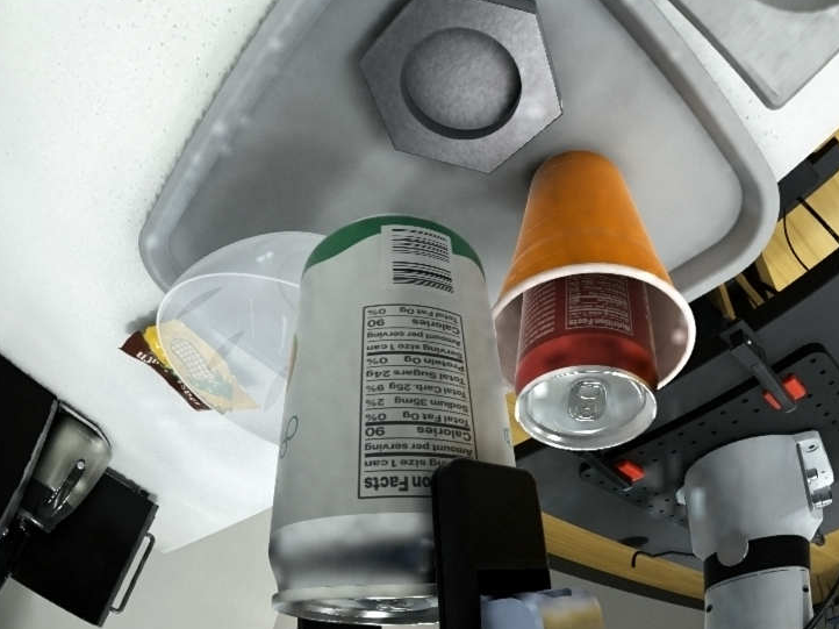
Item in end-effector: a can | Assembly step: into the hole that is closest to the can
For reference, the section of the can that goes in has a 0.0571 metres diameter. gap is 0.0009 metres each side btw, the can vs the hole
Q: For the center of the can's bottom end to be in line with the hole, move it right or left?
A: Right
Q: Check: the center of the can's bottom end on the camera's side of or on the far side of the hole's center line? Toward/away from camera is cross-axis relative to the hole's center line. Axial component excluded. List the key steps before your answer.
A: Leading end at [392, 267], hole at [460, 85]
Gap along the axis ≈ 113.8 mm
Pushed straight in, it lands at [445, 115]
Its miss has a component of 32.9 px away from the camera
Scale that way ≈ 1.84 px/mm
Offset = 32.9 / 1.84 = 17.9 mm
Answer: Far side
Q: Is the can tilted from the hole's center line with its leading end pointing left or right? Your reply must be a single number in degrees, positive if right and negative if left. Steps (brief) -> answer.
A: Leading end at [392, 267]
50 mm back along its center line: [394, 403]
If it were straight, that would be at [348, 393]
The difference has a component of 47.4 px right
At about 3.84 px/mm, that's 47.4 / 3.84 = 12.3 mm
Its tail end leans asin(12.3 / 50) = 14° that way, so its leading end points left
Answer: -14
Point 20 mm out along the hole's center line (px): [454, 102]
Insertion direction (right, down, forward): [0.24, -0.63, 0.74]
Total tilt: 14°
